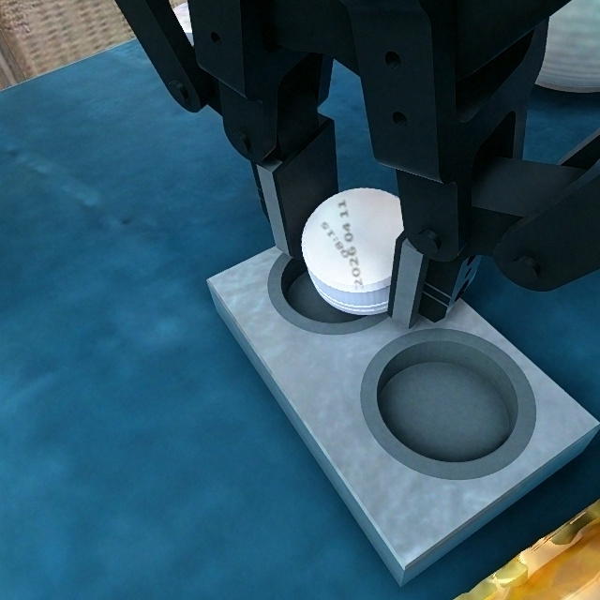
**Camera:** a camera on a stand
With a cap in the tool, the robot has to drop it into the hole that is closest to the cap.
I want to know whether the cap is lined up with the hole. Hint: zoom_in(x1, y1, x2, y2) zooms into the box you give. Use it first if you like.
zoom_in(260, 130, 570, 440)
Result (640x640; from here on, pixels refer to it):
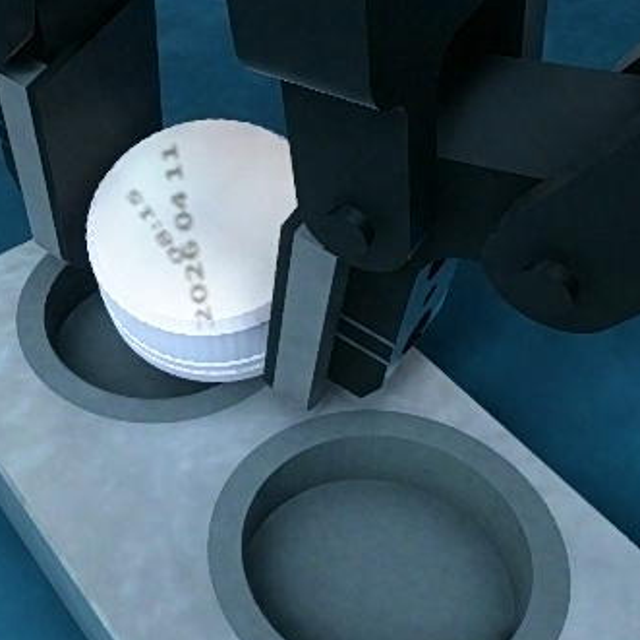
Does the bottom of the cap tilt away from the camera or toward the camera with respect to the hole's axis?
away
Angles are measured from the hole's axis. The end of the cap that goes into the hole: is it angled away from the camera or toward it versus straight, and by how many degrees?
Away from the camera, 16°
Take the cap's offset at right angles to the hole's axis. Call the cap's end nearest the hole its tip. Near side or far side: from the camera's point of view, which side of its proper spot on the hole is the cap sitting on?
Far side
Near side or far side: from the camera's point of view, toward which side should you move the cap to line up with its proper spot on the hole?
Near side
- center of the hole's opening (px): (158, 306)
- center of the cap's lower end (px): (219, 275)
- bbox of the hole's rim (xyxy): [43, 226, 275, 398]
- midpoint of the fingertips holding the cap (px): (210, 253)
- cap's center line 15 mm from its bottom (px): (211, 221)
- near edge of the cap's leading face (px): (227, 382)
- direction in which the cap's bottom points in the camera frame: [0.18, 0.40, 0.90]
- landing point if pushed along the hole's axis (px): (219, 300)
